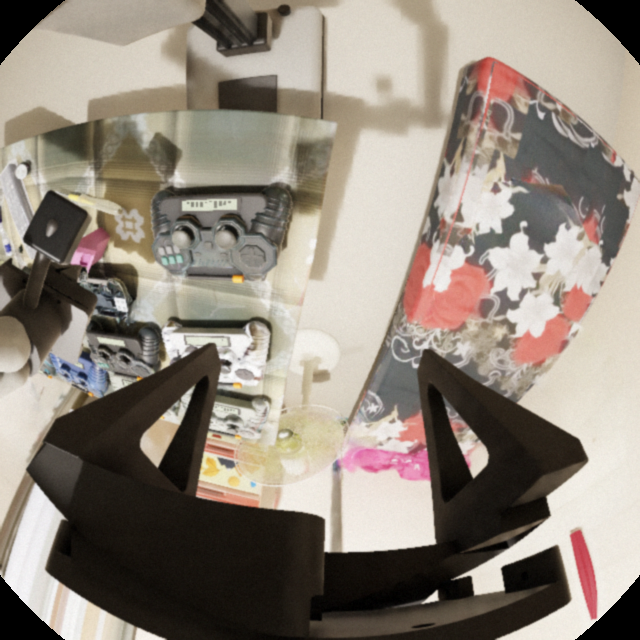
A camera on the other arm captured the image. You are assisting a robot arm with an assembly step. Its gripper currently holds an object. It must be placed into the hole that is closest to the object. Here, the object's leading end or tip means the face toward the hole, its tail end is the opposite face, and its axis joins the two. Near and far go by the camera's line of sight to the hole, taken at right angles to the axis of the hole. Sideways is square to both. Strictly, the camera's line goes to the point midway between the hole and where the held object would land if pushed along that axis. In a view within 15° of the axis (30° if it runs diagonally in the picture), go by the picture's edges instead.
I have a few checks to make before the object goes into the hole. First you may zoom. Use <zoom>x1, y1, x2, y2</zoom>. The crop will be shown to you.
<zoom>20, 210, 120, 310</zoom>
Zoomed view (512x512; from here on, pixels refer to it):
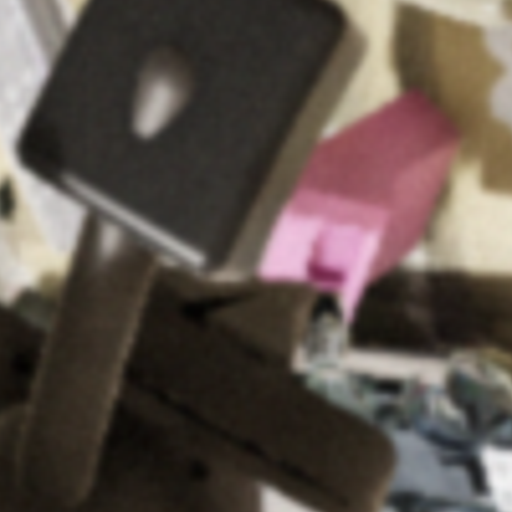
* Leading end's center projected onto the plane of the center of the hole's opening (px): (331, 231)
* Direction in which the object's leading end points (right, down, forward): [-0.50, -0.48, 0.72]
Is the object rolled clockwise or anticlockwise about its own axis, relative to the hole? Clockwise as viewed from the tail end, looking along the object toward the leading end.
Anticlockwise
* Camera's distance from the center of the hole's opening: 39.9 cm
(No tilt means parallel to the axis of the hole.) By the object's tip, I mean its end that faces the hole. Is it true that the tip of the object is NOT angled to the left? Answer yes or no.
yes
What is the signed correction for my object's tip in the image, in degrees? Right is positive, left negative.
-13°
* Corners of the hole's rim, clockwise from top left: (322, 219), (367, 230), (345, 288), (301, 279)
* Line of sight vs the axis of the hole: 42°
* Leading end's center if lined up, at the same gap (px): (330, 344)
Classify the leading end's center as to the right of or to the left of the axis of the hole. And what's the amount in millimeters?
Left, 1.1 mm
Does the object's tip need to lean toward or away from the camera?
It needs to lean toward the camera.
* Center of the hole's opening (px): (333, 254)
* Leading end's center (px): (326, 321)
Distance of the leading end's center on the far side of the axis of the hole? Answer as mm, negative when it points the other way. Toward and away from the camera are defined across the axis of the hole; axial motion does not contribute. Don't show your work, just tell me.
-7.6
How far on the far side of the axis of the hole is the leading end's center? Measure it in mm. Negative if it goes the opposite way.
-7.6
